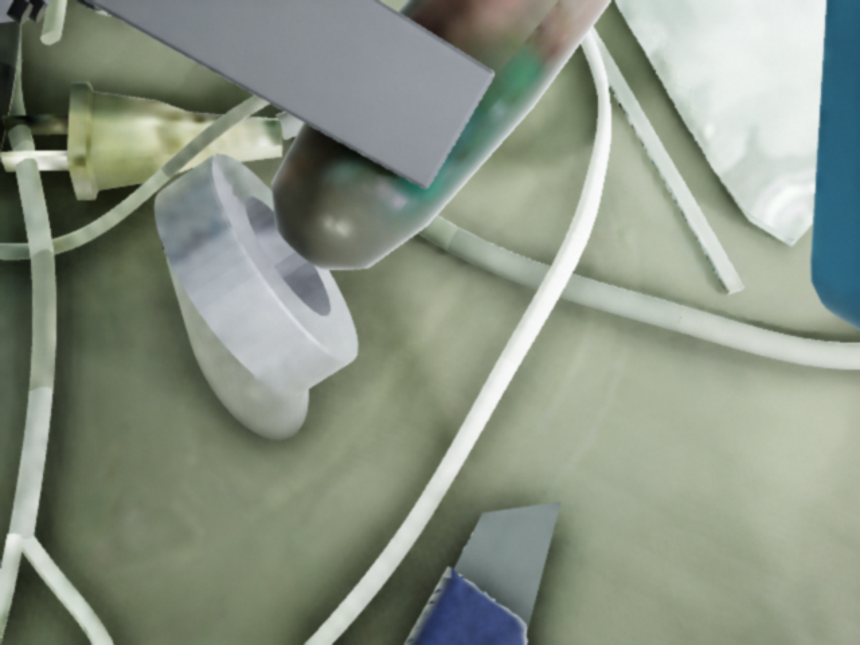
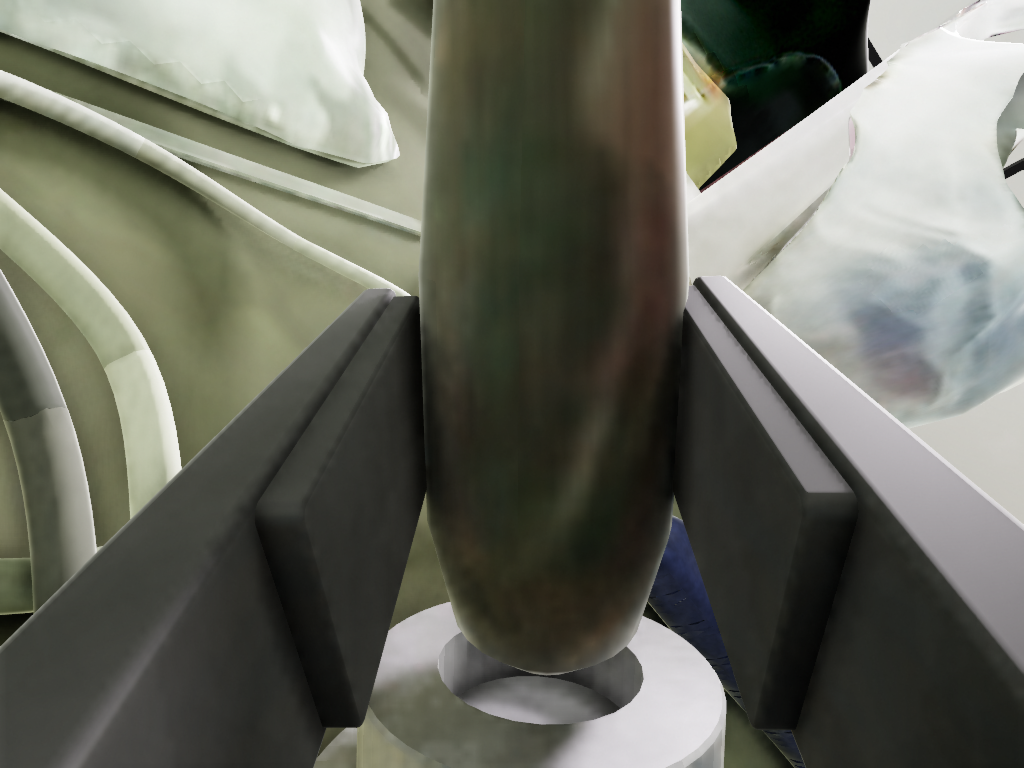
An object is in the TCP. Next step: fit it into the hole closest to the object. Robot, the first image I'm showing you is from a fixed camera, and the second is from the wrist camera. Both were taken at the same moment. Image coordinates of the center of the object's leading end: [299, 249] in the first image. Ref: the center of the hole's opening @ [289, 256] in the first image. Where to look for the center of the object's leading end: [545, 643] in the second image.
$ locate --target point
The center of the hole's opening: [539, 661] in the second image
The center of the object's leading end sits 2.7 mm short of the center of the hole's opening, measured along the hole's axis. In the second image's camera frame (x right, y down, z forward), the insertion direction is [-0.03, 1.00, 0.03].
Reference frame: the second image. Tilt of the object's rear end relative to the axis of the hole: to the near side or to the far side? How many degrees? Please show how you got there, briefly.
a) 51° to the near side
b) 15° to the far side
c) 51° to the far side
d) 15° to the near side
If it were straight, the object would be seen about 64° from end-on
It's seen about 49° from end-on
Its rear end leans 64 - 49 = 15° to the near side, so its leading end points to the far side
Answer: d

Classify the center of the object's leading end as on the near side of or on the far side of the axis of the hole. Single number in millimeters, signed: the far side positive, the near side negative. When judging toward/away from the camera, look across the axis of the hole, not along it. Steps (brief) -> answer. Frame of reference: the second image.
The second image: leading end at [545, 643], hole at [539, 661]
The first image: leading end at [299, 249], hole at [289, 256]
Let g be the gap along the axis, d the offset away from the second image's camera, and s the offset to the right in the second image
s ≈ 0.7 mm
In the second image it looks 2.3 mm out along the axis: 0.89 g + 0.46 d = 2.3
In the first image it looks 0.1 mm across the axis (down is positive): 0.98 d + 0.19 s = 0.1
Solving: g = 2.6 mm, d = 0.0 mm
Answer: 0.0

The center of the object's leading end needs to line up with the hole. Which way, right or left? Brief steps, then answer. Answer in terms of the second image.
Leading end at [545, 643], hole at [539, 661]
Gap along the axis ≈ 2.7 mm
Pushed straight in, it lands at [544, 661]
Its miss has a component of 4.8 px right
Scale that way ≈ 6.92 px/mm
Offset = 4.8 / 6.92 = 0.7 mm
Answer: left

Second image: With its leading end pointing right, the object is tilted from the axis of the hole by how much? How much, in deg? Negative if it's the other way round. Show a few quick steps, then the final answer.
Leading end at [545, 643]
50 mm back along its center line: [551, 297]
If it were straight, that would be at [557, 296]
The difference has a component of 6.1 px left
At about 7.66 px/mm, that's 6.1 / 7.66 = 0.8 mm
Its rear end leans asin(0.8 / 50) = 1° that way, so its leading end points right
Answer: 1
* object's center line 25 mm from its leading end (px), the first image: [378, 159]
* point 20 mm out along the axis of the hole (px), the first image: [368, 203]
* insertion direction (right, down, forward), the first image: [-0.84, 0.53, 0.16]
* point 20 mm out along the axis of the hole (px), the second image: [544, 524]
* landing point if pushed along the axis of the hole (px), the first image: [288, 256]

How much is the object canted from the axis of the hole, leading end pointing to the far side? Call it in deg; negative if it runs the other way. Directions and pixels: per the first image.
2
